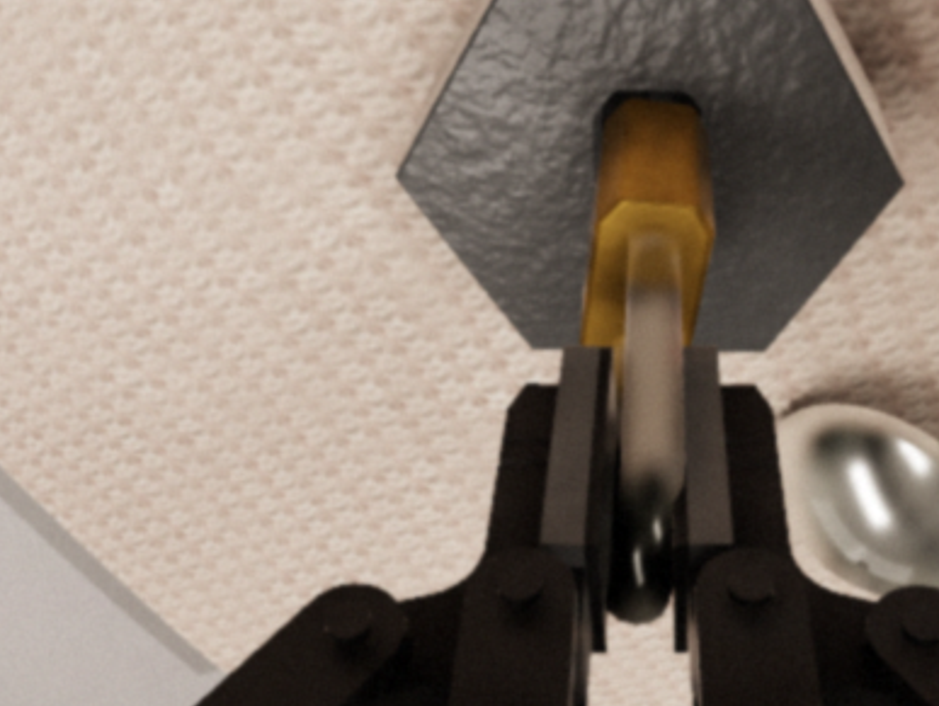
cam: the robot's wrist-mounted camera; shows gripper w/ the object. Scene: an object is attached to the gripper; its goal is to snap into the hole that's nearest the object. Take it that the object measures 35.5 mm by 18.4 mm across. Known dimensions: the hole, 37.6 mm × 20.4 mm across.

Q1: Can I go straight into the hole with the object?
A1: No. Roll the object 8° anticlockwise, as seen from its back end. Shift the object 0.16 cm further from the camera. Then push it straight in.
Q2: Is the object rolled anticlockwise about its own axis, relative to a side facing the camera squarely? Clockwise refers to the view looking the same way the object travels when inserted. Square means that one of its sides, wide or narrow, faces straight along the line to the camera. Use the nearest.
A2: no
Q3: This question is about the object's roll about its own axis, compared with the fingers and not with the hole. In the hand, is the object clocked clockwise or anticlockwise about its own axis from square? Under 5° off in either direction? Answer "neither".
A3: clockwise
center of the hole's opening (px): (649, 181)
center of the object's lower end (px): (646, 185)
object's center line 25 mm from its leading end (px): (644, 269)
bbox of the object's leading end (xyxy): [590, 96, 706, 265]
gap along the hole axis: 0.37 cm
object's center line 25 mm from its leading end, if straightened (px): (644, 267)
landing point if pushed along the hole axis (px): (647, 174)
